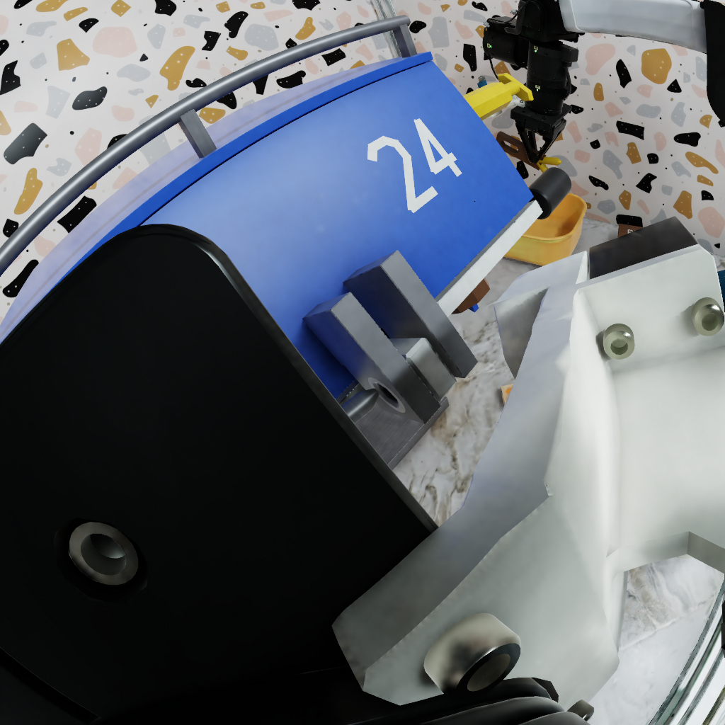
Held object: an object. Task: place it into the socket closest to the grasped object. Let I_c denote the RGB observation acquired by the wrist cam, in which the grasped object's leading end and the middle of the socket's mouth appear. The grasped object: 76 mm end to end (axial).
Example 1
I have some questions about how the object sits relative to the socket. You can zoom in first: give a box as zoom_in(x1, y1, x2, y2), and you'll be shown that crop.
zoom_in(320, 340, 420, 440)
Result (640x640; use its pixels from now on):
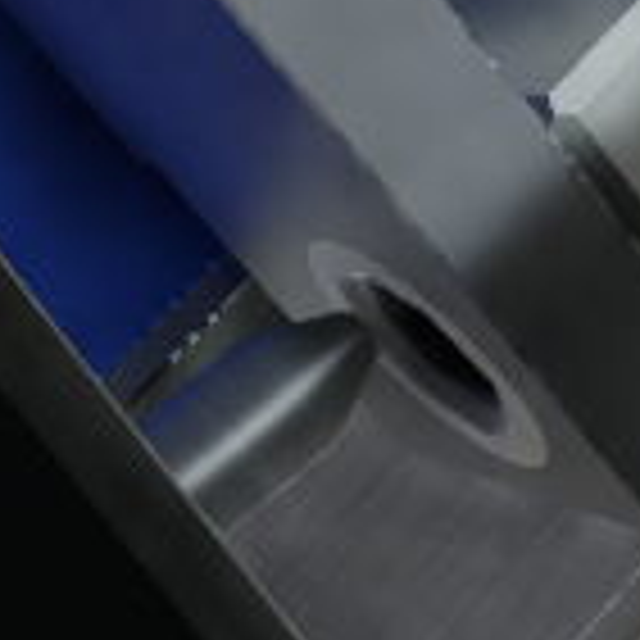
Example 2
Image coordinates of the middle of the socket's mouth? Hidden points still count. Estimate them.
(425, 354)
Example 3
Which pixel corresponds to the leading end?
(365, 328)
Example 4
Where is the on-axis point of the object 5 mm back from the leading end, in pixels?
(286, 393)
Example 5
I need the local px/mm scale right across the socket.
20.0
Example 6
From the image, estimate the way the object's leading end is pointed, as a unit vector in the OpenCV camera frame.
[0.77, -0.62, 0.17]
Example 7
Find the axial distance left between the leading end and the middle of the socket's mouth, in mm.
1.7 mm
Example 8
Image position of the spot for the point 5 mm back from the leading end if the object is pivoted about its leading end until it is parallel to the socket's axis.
(295, 401)
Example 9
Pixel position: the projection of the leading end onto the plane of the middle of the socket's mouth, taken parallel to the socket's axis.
(388, 304)
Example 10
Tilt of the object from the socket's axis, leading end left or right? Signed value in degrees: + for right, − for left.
+7
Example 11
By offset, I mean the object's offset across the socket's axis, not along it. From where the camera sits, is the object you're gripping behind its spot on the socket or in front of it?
In front
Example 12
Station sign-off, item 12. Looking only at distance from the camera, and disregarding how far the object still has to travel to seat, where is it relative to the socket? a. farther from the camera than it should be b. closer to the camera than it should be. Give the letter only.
b
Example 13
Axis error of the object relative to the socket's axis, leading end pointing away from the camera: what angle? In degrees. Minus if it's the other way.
-5
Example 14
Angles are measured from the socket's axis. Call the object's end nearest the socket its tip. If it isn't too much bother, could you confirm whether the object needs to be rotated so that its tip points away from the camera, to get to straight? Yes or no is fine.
Yes
